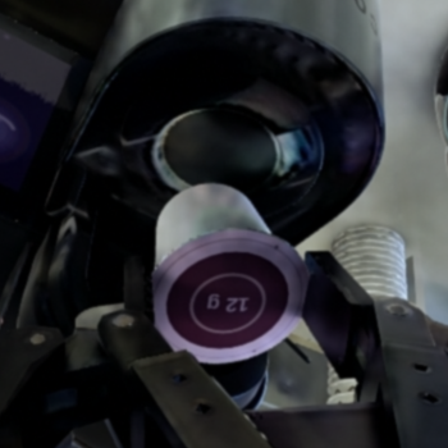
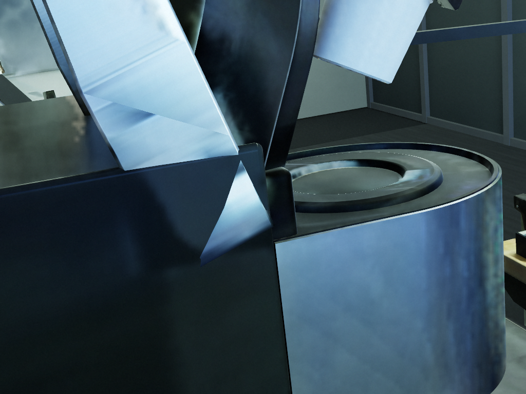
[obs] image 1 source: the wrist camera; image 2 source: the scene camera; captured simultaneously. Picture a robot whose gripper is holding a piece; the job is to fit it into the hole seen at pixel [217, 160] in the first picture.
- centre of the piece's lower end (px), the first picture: (206, 228)
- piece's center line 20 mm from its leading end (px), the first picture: (215, 258)
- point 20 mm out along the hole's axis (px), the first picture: (211, 196)
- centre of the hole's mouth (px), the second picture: (342, 174)
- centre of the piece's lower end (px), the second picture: (350, 70)
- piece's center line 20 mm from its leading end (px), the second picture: (366, 25)
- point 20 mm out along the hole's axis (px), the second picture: (339, 130)
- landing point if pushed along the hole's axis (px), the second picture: (357, 169)
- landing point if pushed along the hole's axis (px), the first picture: (220, 143)

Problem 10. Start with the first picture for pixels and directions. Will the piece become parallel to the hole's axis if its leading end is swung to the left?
no

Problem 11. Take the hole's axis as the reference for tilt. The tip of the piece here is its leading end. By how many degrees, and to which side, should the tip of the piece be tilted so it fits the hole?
13° to the right

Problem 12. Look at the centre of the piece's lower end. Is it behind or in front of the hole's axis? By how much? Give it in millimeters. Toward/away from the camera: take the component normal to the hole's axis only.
10 mm in front

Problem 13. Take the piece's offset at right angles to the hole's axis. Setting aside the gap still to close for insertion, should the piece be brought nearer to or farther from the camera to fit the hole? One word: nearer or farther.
farther

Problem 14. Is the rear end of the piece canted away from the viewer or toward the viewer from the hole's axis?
toward

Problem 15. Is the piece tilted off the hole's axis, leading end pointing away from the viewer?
yes

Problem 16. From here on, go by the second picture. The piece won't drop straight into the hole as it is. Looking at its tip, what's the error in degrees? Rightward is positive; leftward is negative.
-25°

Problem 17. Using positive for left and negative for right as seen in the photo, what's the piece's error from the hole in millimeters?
-7 mm

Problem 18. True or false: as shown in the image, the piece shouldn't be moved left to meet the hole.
False
